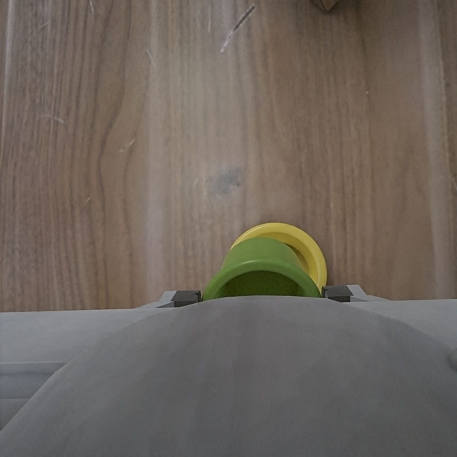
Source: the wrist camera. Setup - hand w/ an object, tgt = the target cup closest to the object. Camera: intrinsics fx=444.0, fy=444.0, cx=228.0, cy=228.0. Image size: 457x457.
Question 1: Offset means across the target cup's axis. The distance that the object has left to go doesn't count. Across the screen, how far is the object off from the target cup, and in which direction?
6.0 mm to the left

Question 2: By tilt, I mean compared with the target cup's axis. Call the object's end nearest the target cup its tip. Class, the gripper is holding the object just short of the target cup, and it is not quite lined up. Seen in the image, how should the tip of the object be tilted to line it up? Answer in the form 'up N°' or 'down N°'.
down 30°

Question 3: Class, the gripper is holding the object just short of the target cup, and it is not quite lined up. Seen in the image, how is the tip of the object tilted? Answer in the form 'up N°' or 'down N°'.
up 30°

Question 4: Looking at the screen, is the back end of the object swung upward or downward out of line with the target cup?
downward

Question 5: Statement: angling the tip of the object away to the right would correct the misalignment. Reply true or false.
true
